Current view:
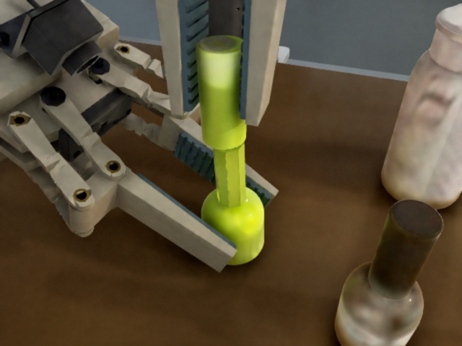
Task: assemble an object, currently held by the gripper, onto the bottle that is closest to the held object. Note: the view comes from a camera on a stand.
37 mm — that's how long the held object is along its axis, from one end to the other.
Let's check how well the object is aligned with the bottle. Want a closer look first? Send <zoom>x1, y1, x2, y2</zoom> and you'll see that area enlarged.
<zoom>120, 30, 320, 230</zoom>
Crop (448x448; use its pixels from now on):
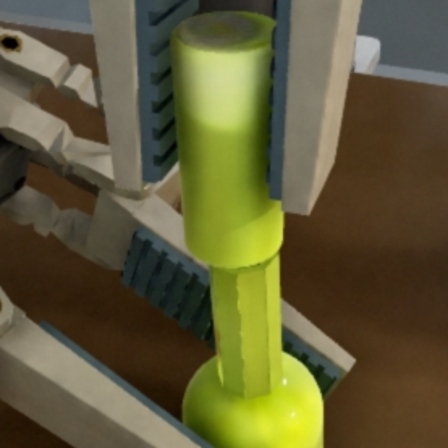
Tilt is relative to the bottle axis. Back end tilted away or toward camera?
away
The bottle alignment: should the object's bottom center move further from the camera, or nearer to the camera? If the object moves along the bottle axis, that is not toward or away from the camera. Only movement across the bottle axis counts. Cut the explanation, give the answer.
further
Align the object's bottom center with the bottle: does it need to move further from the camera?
yes
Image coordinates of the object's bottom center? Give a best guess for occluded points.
(233, 241)
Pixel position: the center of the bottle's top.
(242, 250)
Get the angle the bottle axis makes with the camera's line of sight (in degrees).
51.1°
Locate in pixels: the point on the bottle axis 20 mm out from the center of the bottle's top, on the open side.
(237, 154)
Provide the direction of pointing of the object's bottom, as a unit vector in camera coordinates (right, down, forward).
[0.01, 0.77, 0.64]
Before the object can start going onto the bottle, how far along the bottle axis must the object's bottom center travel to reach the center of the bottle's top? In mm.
5.2 mm
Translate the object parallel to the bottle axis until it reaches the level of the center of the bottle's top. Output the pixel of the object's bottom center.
(235, 264)
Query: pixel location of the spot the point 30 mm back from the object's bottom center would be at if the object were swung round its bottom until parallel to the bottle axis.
(223, 81)
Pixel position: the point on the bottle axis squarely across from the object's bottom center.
(241, 227)
